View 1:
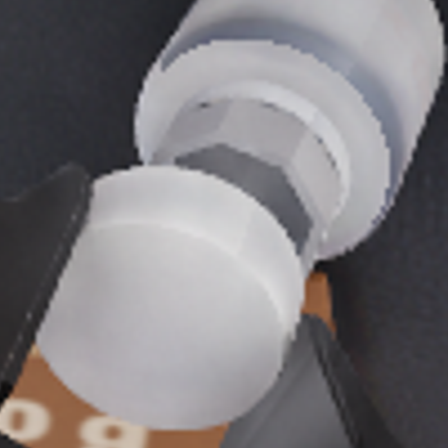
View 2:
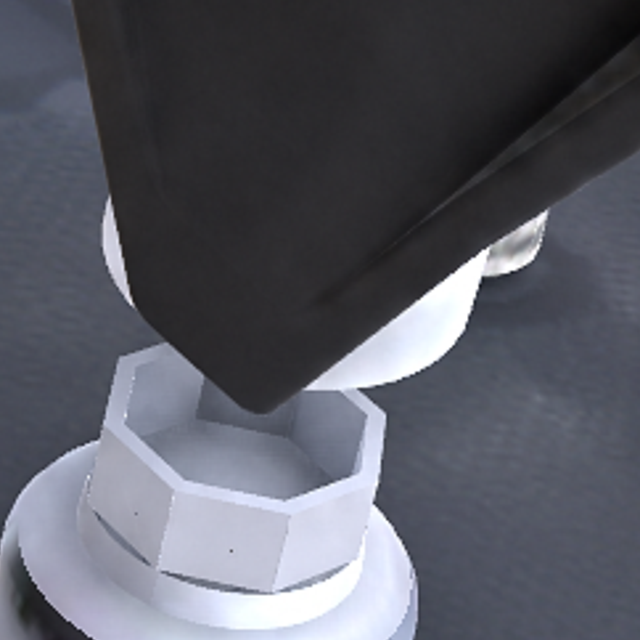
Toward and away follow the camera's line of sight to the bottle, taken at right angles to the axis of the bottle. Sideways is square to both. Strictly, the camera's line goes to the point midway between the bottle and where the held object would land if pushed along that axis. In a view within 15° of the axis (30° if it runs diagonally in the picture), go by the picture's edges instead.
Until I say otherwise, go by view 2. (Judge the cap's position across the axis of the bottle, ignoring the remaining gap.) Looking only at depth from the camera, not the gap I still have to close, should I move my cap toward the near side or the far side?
Toward the near side.
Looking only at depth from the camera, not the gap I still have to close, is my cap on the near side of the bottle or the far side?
It's on the far side.
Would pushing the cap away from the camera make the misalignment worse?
Yes
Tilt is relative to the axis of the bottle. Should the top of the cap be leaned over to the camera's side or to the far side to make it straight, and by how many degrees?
To the far side, 6 degrees.
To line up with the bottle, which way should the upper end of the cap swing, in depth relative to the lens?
Away from the lens
